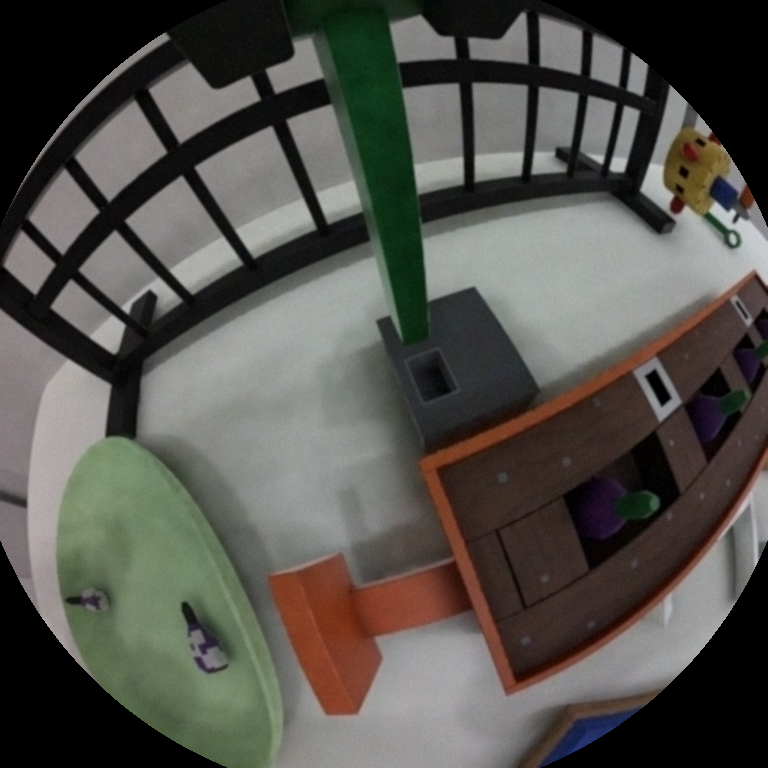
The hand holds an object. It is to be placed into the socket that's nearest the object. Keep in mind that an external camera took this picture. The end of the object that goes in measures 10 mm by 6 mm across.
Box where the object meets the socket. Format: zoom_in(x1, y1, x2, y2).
zoom_in(280, 210, 520, 450)
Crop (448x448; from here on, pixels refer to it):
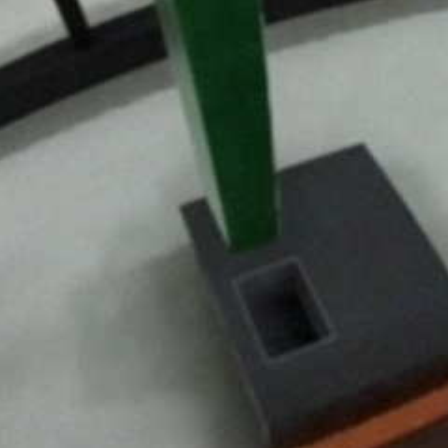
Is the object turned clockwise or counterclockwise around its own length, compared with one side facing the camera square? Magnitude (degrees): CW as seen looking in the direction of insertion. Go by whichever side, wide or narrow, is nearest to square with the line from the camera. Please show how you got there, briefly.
Across its bottom, its midline runs from (232, 240) to (256, 231)
Square to the camera, that would run from (232, 237) to (257, 233)
So it's rolled about 13° counterclockwise
Final answer: 13° counterclockwise
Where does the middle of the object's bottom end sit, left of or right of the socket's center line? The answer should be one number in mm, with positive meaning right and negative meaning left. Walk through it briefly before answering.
Bottom at (244, 235), socket at (282, 308)
Gap along the axis ≈ 20.9 mm
Pushed straight in, it lands at (257, 308)
Its miss has a component of 25.5 px left
Scale that way ≈ 6.31 px/mm
Offset = 25.5 / 6.31 = 4.0 mm
Final answer: -4.0
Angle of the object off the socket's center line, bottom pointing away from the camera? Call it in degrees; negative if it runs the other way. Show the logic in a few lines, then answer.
Bottom at (244, 235)
30 mm back along its center line: (208, 32)
If it were straight, that would be at (206, 34)
The difference has a component of 1.8 px away from the camera
At about 6.65 px/mm, that's 1.8 / 6.65 = 0.3 mm
Its back end leans asin(0.3 / 30) = 1° that way, so its bottom points towards the camera
Final answer: -1
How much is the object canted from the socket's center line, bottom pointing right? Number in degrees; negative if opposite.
0
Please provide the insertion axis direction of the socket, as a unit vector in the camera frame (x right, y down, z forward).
[0.18, 0.41, 0.90]
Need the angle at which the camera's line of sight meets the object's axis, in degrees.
35
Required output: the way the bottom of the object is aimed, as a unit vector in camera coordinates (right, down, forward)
[0.17, 0.42, 0.89]
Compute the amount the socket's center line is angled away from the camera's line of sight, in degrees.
26
